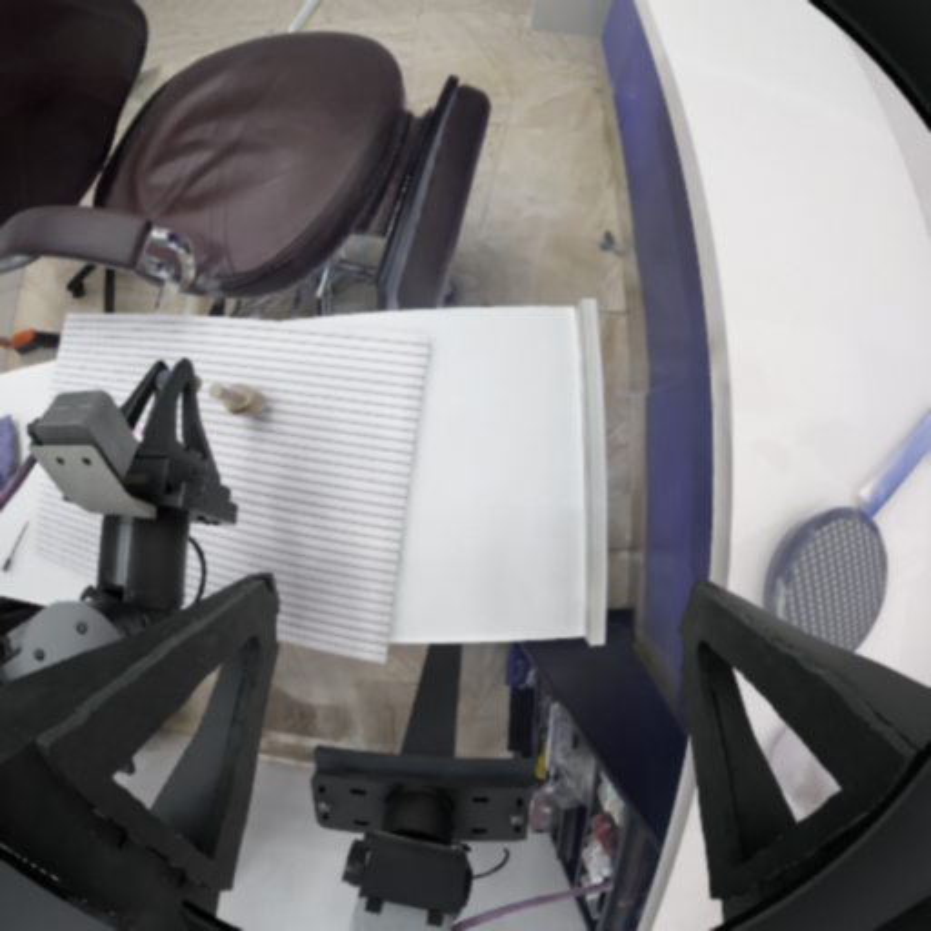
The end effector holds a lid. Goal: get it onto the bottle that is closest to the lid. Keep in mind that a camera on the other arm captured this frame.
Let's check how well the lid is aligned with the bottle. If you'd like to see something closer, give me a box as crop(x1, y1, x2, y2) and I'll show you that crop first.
crop(120, 290, 310, 480)
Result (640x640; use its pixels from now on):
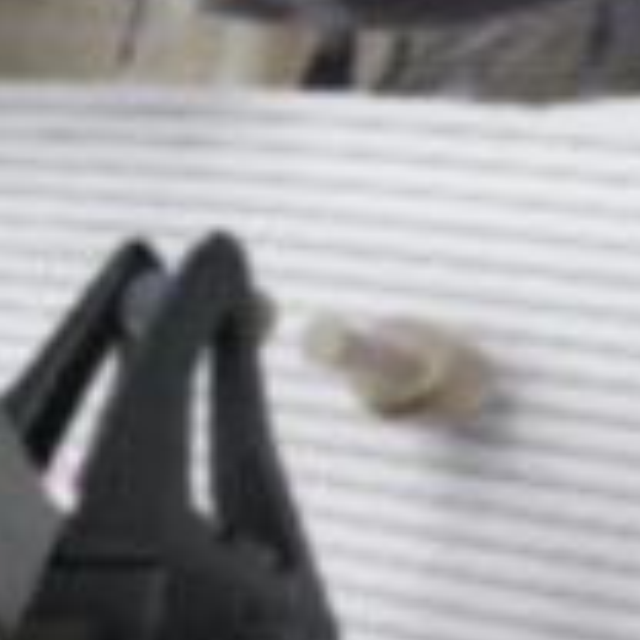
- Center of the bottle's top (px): (321, 341)
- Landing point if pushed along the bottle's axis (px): (320, 343)
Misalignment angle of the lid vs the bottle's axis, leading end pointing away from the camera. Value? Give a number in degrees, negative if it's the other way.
3
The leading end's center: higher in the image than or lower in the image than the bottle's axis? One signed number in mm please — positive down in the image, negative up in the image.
0.3
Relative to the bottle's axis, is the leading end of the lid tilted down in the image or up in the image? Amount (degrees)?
Up, 5 degrees
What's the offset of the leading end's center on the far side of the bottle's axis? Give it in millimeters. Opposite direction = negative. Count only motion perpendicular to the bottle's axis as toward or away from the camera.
0.0
